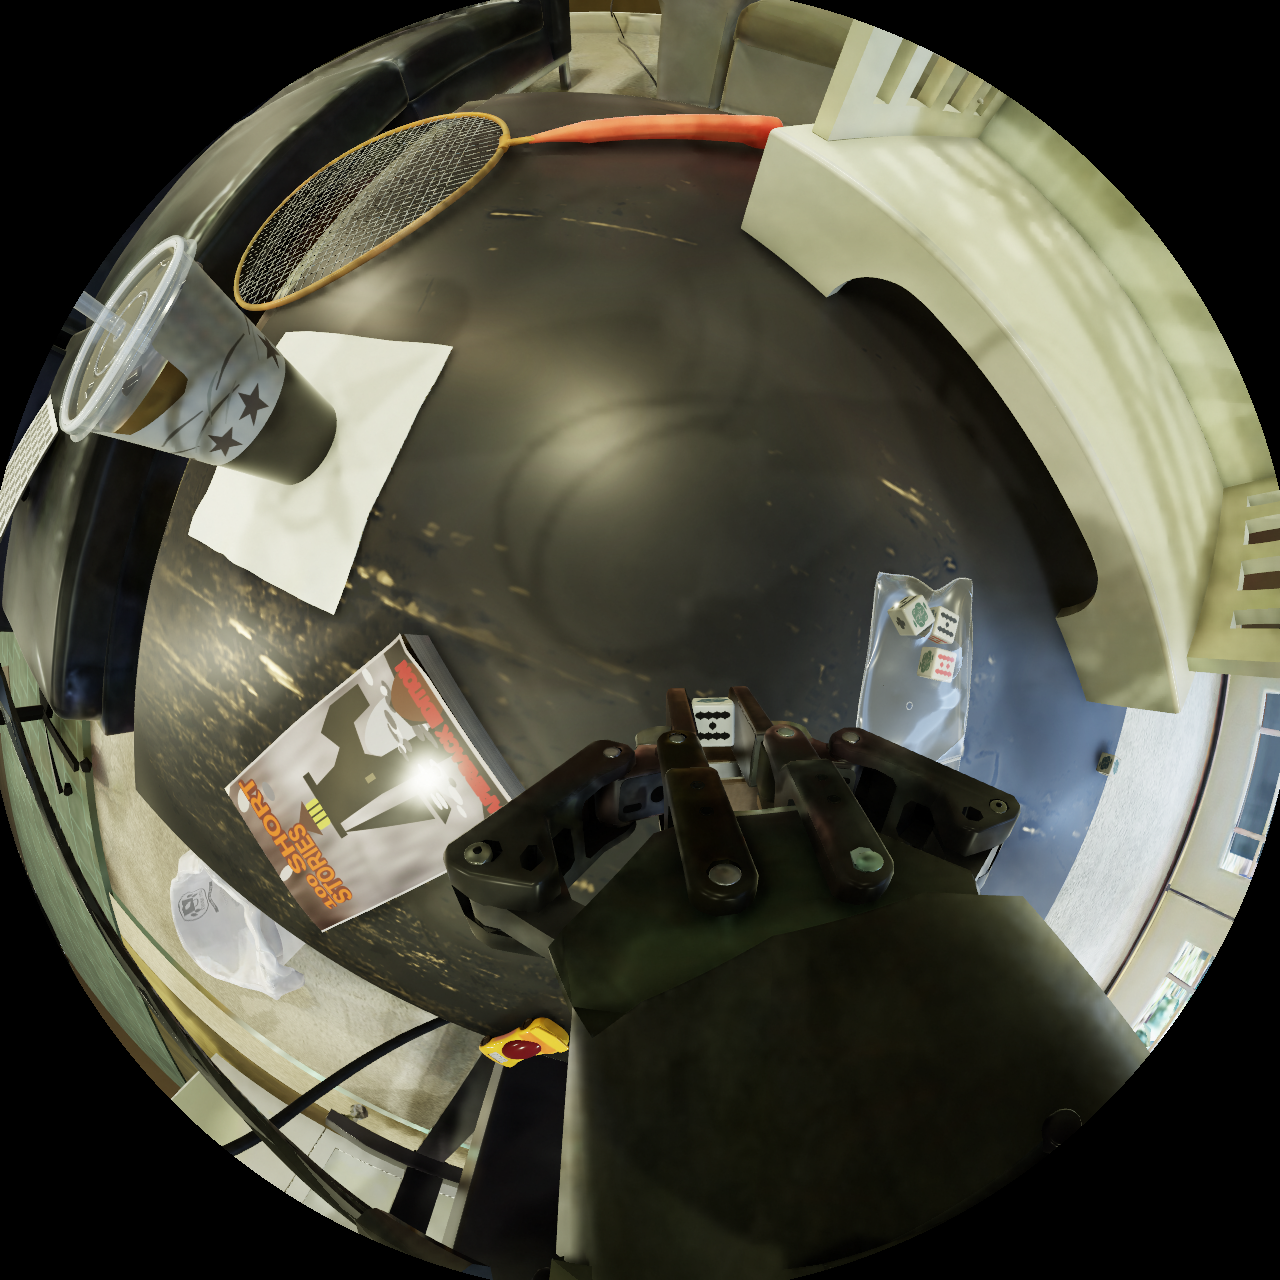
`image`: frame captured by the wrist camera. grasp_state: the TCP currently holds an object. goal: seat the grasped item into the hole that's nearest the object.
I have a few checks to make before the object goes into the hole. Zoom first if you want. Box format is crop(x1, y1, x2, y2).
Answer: crop(650, 680, 790, 820)
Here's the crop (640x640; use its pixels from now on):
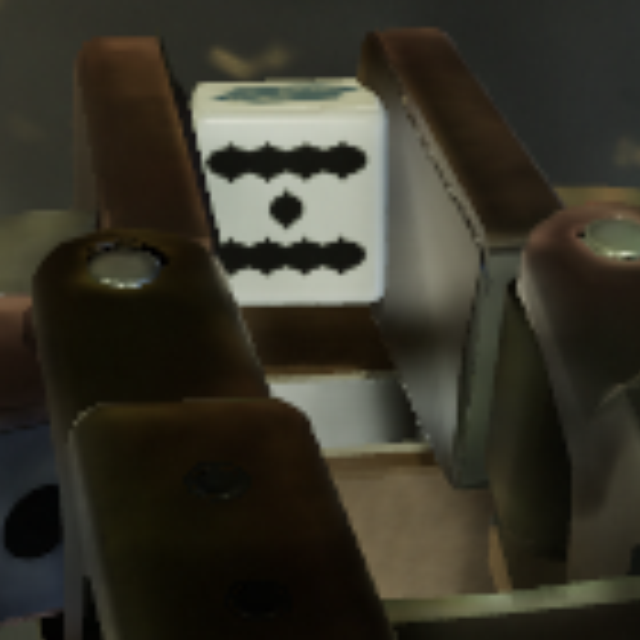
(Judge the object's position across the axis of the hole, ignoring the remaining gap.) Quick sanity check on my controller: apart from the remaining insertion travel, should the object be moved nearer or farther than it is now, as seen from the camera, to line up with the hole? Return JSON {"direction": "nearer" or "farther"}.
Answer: {"direction": "nearer"}
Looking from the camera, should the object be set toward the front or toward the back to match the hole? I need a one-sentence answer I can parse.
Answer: It should be set toward the front.
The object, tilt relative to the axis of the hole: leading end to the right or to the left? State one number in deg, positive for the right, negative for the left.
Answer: 0.3
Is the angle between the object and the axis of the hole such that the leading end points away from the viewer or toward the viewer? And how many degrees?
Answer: Away, 0.3 degrees
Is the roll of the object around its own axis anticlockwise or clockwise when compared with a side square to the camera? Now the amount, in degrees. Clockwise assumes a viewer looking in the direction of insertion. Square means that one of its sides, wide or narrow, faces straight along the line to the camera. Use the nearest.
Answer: Anticlockwise, 0.5 degrees
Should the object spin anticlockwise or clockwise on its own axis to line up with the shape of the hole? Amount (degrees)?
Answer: Anticlockwise, 8.3 degrees
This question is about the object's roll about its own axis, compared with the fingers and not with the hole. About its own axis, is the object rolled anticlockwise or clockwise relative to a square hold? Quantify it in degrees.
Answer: Clockwise, 9.7 degrees
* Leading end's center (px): [285, 283]
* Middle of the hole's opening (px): [339, 412]
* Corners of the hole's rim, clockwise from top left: [216, 385], [422, 375], [473, 439], [245, 452]
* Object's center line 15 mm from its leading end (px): [284, 102]
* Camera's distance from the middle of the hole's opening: 16.9 cm
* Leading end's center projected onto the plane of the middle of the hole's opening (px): [283, 399]
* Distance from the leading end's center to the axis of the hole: 5.7 mm
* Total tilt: 0.5 degrees
